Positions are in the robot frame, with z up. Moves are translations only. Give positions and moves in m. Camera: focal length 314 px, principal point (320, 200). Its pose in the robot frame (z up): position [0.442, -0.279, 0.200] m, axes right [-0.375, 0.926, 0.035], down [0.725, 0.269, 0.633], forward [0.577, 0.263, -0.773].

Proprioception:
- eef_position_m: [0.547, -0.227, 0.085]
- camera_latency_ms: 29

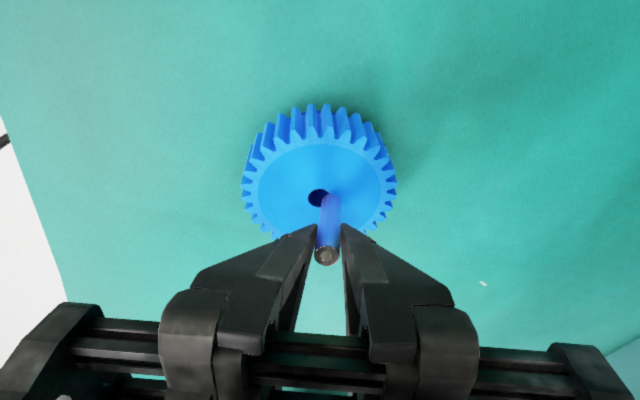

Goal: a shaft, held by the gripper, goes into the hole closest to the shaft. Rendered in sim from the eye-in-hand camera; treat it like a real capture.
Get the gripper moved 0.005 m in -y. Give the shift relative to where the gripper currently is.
[0.000, -0.005, 0.000]
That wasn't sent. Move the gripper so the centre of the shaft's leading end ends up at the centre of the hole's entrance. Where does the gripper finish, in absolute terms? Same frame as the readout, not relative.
[0.550, -0.234, 0.081]
